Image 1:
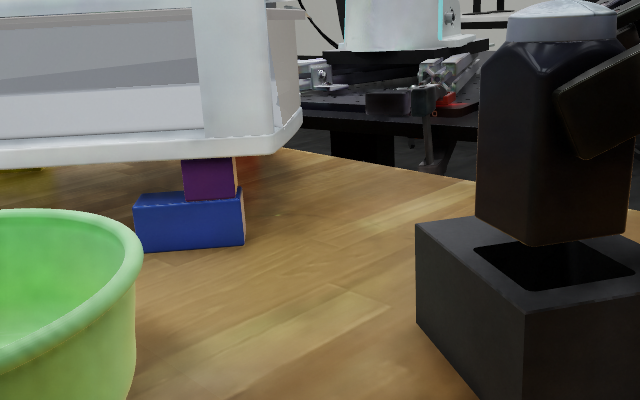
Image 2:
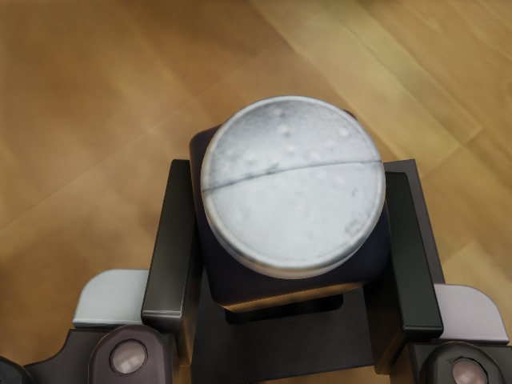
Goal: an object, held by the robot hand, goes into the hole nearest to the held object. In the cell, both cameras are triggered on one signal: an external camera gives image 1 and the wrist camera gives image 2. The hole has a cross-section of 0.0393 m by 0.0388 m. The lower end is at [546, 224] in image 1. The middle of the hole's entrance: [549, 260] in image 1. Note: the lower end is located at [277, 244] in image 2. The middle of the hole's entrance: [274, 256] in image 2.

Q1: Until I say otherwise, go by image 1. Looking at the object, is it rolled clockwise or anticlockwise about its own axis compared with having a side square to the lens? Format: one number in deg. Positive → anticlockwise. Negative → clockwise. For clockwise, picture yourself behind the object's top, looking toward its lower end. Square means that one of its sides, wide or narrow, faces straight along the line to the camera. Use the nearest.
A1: 36
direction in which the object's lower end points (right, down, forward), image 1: [0.04, 0.96, 0.27]
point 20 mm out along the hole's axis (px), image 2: [277, 245]
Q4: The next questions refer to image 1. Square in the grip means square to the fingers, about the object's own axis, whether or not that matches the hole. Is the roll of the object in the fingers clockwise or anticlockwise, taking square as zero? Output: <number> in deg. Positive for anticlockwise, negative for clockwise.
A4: 13
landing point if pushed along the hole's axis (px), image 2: [276, 251]
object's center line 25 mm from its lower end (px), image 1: [550, 150]
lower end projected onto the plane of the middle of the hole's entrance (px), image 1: [544, 260]
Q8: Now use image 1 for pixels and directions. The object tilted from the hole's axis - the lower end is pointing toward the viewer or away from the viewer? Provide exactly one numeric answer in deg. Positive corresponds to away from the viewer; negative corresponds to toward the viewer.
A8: -1
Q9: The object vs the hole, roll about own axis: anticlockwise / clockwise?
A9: anticlockwise
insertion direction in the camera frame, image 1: [0.06, 0.95, 0.29]
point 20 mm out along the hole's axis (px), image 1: [552, 203]
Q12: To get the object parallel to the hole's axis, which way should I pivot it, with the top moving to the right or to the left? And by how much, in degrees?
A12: 1° left
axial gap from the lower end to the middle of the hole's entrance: 13 mm
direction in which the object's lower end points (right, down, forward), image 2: [-0.02, 0.27, 0.96]
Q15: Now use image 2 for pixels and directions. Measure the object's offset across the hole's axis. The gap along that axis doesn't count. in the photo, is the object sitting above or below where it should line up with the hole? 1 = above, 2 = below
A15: 1
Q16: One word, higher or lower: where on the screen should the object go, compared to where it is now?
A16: lower
